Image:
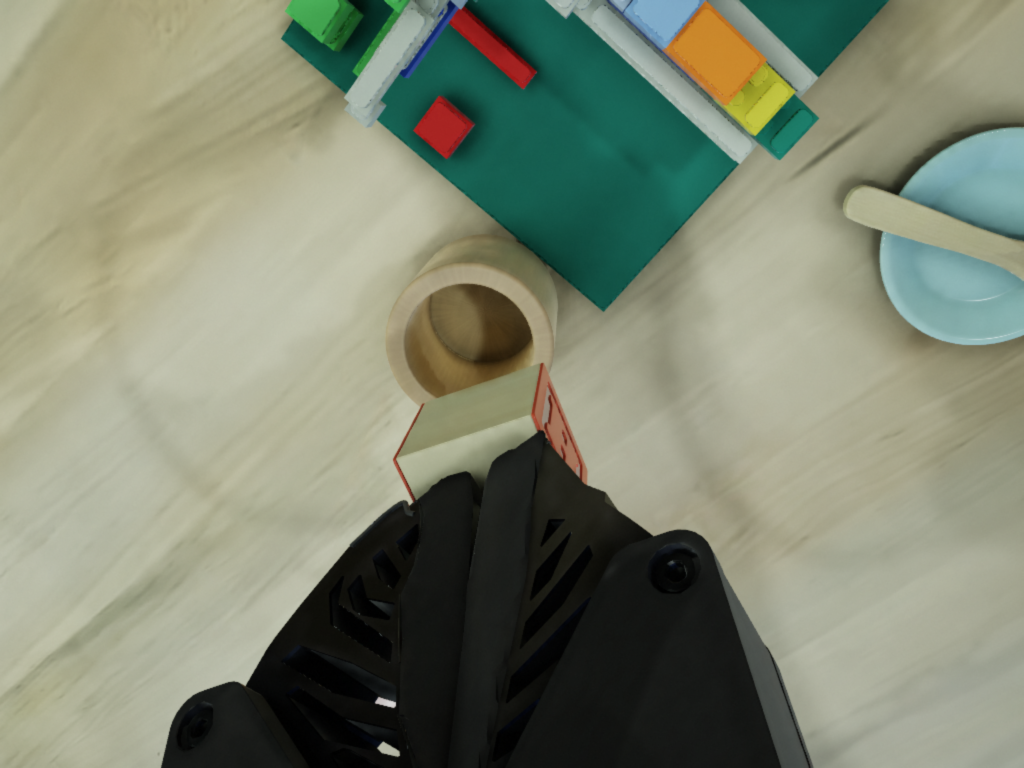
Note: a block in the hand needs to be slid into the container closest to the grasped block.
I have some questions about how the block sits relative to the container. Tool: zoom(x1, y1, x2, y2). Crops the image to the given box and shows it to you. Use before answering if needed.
zoom(270, 160, 650, 540)
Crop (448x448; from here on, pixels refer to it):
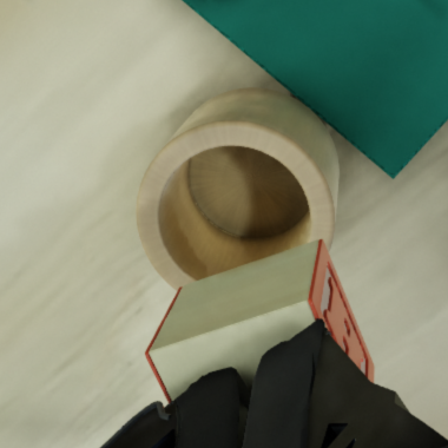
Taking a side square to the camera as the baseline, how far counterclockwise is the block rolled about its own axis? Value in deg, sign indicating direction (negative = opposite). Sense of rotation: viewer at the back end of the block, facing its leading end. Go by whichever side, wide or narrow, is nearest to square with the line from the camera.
35
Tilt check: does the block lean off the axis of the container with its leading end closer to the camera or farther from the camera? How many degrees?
Closer, 2°
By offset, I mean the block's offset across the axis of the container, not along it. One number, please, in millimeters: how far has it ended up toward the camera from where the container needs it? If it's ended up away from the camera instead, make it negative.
+11.9 mm
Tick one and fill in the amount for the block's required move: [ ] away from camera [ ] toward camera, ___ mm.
Away from camera, 11.9 mm
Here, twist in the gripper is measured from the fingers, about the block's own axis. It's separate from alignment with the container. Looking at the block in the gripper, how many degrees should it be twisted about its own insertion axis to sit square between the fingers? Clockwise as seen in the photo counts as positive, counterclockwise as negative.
-4°
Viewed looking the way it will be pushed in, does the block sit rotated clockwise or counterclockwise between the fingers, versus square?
clockwise
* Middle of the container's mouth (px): (234, 221)
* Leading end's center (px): (277, 326)
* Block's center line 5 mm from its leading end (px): (274, 337)
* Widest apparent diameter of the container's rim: 153 px
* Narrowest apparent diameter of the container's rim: 143 px
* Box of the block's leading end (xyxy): [179, 237, 374, 408]
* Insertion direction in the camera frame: [0.08, -0.35, 0.93]
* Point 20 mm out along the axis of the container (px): (224, 243)
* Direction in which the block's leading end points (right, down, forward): [0.10, -0.37, 0.92]
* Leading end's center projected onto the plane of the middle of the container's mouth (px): (303, 201)
